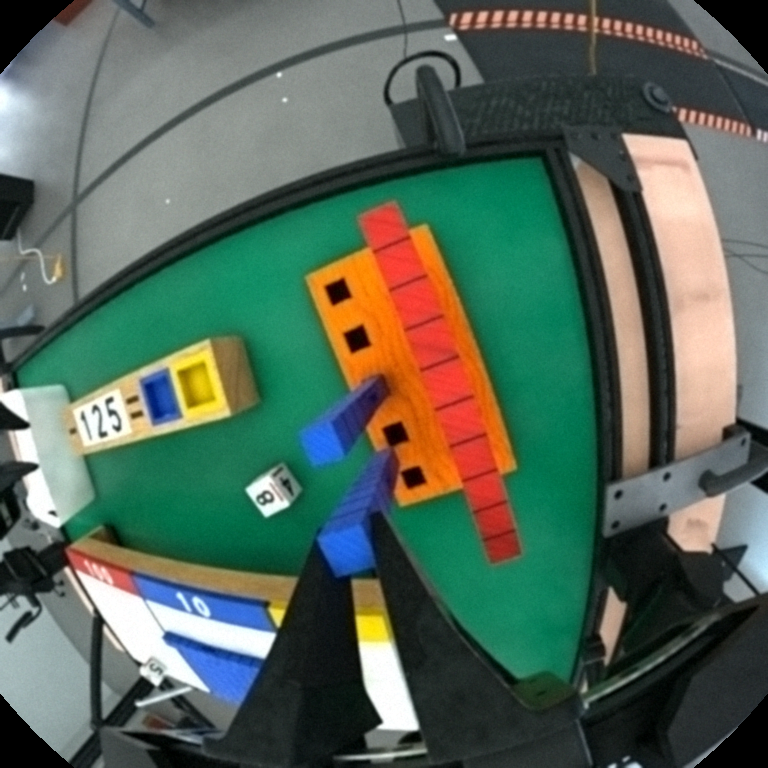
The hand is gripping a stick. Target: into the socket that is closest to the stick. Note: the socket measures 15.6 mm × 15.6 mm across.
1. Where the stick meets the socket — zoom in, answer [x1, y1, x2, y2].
[300, 370, 440, 510]
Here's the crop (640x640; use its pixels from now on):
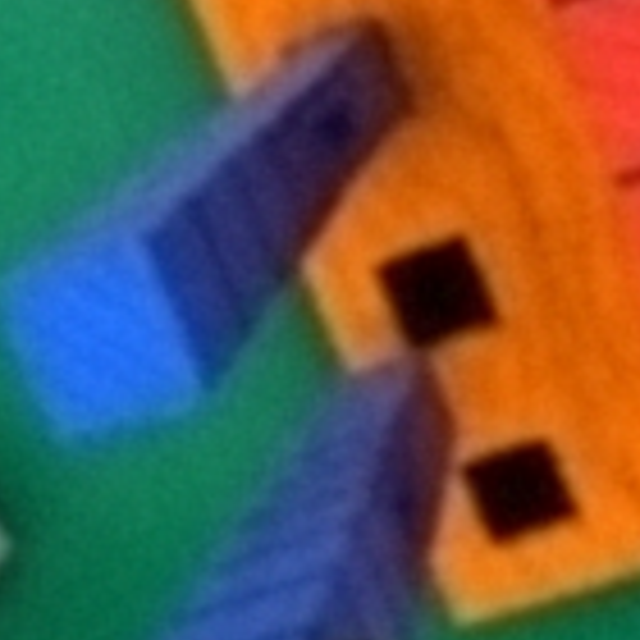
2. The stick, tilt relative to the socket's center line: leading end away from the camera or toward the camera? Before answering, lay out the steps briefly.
Leading end at (398, 402)
50 mm back along its center line: (365, 485)
If it were straight, that would be at (338, 560)
The difference has a component of 75.3 px toward the camera
At about 7.38 px/mm, that's 75.3 / 7.38 = 10.2 mm
Its back end leans asin(10.2 / 50) = 12° that way, so its leading end points away from the camera
Answer: Away
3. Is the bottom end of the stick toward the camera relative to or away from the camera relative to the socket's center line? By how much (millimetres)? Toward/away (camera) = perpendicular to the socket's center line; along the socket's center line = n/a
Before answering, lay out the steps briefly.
Leading end at (398, 402), socket at (437, 294)
Gap along the axis ≈ 15.9 mm
Pushed straight in, it lands at (413, 364)
Its miss has a component of 74.0 px away from the camera
Scale that way ≈ 5.95 px/mm
Offset = 74.0 / 5.95 = 12.4 mm
Answer: Away, 12.4 mm
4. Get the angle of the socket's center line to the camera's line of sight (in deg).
20°
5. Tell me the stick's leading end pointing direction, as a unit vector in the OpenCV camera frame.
[0.09, 0.02, 1.00]
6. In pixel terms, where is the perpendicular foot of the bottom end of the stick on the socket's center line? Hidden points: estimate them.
(424, 329)
